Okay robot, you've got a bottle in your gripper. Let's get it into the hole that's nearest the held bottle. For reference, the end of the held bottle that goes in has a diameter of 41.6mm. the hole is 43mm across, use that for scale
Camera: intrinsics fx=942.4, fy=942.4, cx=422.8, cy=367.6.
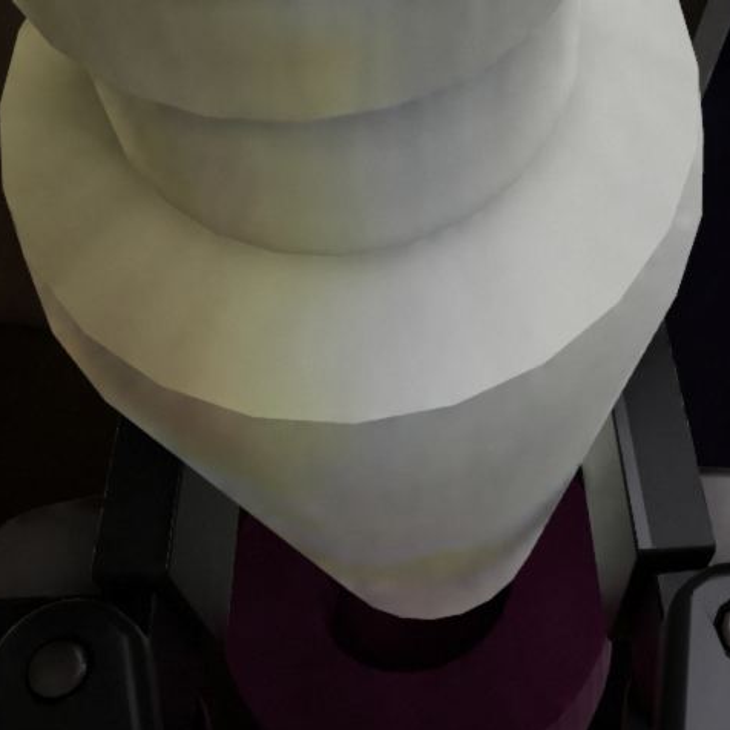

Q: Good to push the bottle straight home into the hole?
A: No. Swing the bottle's back end 22° away from the camera, pivoting on its leading end. Move the bottle 7.2 mm left and 4.2 mm away from the camera. Then push it straight in.
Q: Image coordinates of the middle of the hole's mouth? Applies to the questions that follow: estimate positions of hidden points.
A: x=411, y=575
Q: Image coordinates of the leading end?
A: x=427, y=505
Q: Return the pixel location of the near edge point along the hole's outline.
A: x=440, y=669
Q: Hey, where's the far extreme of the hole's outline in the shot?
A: x=387, y=492
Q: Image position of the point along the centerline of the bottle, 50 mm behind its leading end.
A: x=418, y=442
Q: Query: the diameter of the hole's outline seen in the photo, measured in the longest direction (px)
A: 204 px
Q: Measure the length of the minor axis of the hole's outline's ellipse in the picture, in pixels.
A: 178 px
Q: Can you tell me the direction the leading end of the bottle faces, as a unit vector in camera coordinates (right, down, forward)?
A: [0.03, 0.31, 0.95]
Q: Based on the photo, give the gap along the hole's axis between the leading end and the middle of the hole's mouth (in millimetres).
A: 32.2 mm
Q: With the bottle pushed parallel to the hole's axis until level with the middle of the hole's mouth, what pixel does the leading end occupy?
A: x=449, y=581
